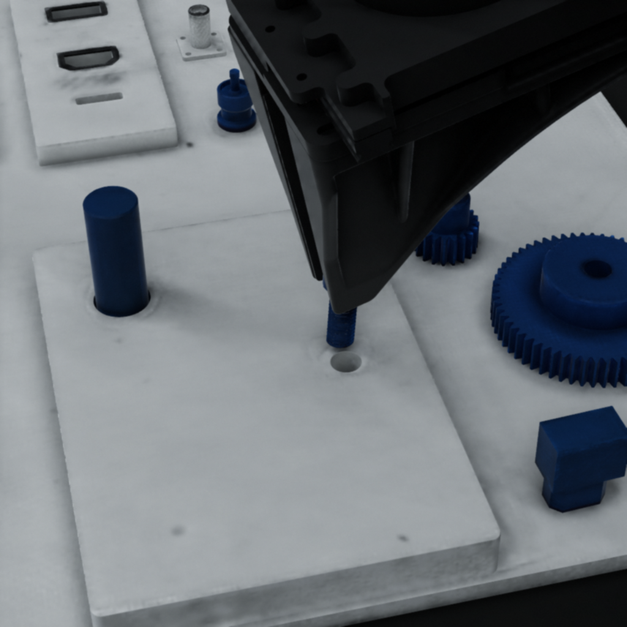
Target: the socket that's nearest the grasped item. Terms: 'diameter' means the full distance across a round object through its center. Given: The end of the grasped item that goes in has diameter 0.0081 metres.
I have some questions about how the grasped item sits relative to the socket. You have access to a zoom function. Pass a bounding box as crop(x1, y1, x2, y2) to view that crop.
crop(290, 290, 390, 390)
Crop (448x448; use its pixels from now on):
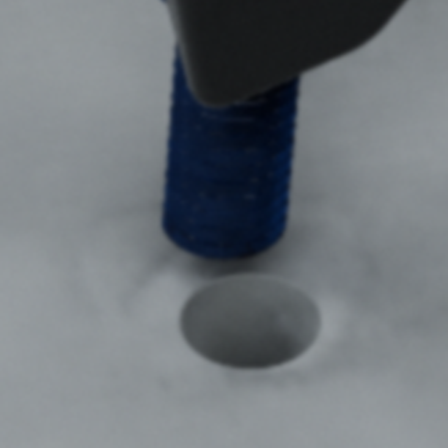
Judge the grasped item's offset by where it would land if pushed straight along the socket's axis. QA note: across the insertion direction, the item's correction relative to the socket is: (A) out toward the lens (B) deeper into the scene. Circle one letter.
A
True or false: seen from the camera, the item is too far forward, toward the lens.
False
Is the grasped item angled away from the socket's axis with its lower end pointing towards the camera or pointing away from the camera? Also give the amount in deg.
towards, 2°
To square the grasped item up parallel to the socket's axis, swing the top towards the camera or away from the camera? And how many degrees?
towards, 2°
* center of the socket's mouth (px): (250, 319)
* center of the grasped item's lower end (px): (224, 222)
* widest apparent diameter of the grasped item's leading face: 125 px
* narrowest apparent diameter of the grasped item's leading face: 79 px
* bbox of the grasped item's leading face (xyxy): [161, 183, 286, 262]
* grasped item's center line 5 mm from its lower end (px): (229, 162)
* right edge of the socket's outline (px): (319, 319)
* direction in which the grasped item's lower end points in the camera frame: [-0.05, 0.78, 0.62]
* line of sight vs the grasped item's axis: 51°
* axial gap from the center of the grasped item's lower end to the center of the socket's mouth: 2.4 mm
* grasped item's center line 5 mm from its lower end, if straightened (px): (224, 164)
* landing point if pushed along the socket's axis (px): (224, 250)
